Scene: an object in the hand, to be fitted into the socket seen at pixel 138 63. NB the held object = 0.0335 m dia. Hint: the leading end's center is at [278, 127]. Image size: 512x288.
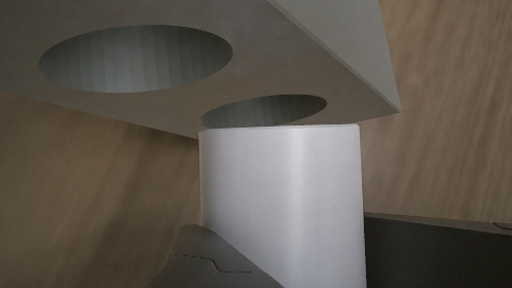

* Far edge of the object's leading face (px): [271, 128]
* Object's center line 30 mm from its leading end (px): [283, 270]
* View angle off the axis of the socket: 70 deg
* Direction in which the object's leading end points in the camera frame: [-0.03, -1.00, 0.05]
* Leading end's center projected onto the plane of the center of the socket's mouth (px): [267, 59]
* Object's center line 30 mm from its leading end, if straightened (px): [300, 273]
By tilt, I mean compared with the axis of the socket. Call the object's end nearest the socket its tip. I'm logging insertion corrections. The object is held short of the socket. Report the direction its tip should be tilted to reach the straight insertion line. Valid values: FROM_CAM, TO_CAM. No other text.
FROM_CAM
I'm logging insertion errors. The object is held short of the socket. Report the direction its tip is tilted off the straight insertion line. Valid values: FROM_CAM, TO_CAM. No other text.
TO_CAM
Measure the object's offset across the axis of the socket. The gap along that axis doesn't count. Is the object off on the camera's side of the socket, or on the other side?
the other side
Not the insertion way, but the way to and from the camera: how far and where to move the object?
7.0 mm closer to the camera
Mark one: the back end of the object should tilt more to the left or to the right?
right
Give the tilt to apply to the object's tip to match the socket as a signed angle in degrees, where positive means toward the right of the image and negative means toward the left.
-5°
